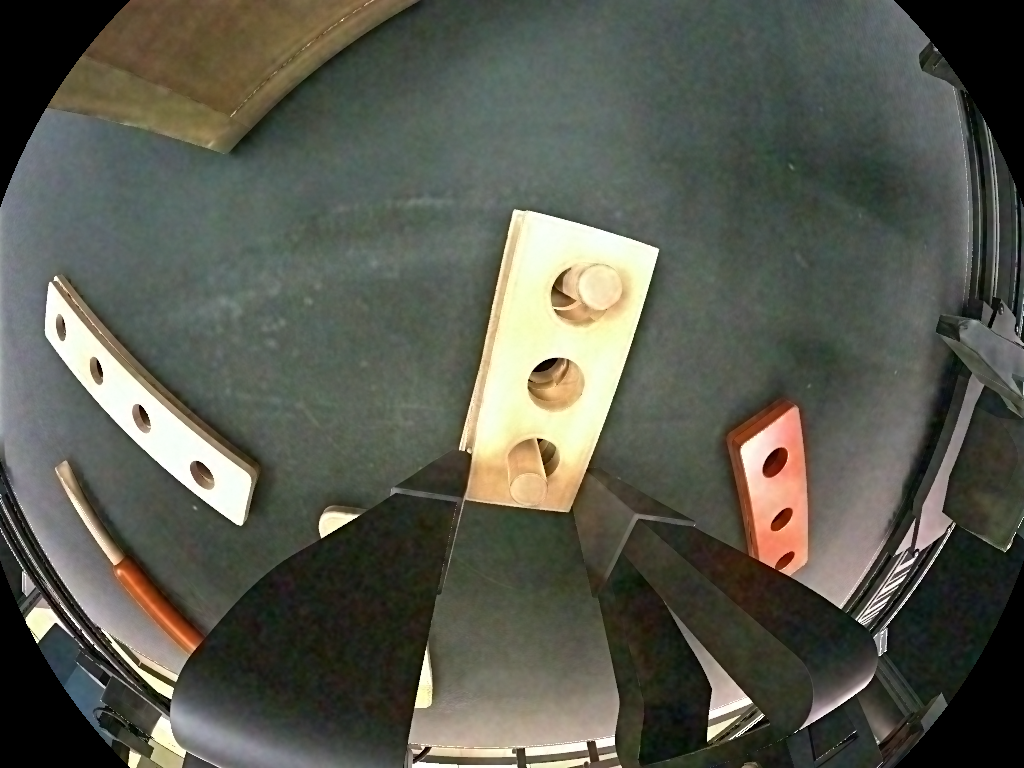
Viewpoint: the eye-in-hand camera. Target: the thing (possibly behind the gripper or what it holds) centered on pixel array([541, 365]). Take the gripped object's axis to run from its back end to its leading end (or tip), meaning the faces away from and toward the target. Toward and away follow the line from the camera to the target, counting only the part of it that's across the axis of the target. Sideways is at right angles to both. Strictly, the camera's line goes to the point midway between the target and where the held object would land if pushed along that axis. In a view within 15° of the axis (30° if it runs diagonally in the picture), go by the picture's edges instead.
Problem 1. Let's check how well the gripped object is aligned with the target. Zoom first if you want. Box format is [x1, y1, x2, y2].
[360, 150, 830, 620]
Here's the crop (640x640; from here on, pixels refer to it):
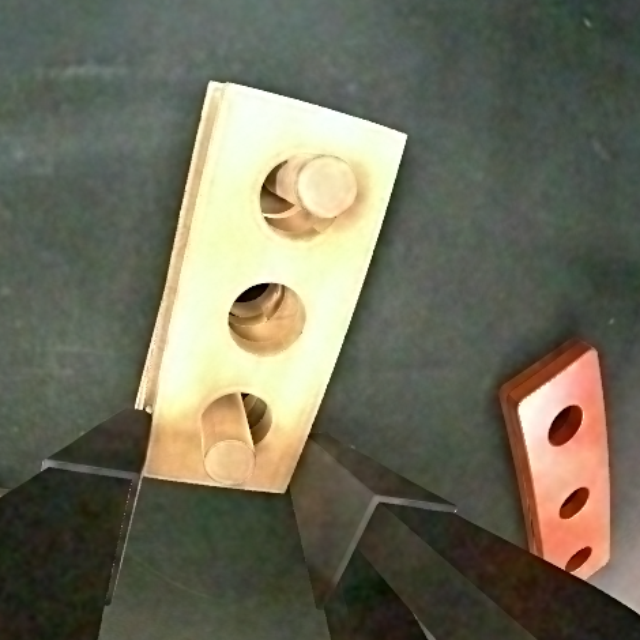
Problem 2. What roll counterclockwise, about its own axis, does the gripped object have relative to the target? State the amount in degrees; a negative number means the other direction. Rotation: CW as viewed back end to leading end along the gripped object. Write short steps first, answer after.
Across its leading end, its midline runs from (175, 296) to (335, 325)
Matched to the target, that would run from (175, 296) to (335, 325)
So it's rolled about 0°
=> 0
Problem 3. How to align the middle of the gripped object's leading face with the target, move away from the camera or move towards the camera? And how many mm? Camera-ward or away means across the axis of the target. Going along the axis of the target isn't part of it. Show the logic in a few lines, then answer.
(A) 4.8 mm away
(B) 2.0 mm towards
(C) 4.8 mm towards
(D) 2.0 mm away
Leading end at (258, 311), target at (247, 293)
Gap along the axis ≈ 5.0 mm
Pushed straight on, it lands at (254, 302)
Its miss has a component of 10.8 px away from the camera
Scale that way ≈ 5.37 px/mm
Offset = 10.8 / 5.37 = 2.0 mm
=> B
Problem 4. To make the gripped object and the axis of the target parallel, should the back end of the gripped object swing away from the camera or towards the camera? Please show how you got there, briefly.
Leading end at (258, 311)
10 mm back along its center line: (269, 337)
If it were straight, that would be at (269, 332)
The difference has a component of 4.2 px away from the camera
At about 6.13 px/mm, that's 4.2 / 6.13 = 0.7 mm
Its back end leans asin(0.7 / 10) = 4° that way, so its leading end points towards the camera
=> towards
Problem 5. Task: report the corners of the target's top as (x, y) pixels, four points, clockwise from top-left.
(208, 78), (373, 122), (275, 466), (134, 446)
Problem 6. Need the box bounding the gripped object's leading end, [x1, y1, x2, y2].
[141, 83, 394, 476]
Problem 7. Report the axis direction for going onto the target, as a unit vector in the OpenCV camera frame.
[-0.06, -0.33, 0.94]
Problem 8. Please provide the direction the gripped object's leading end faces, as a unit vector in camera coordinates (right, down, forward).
[-0.07, -0.39, 0.92]
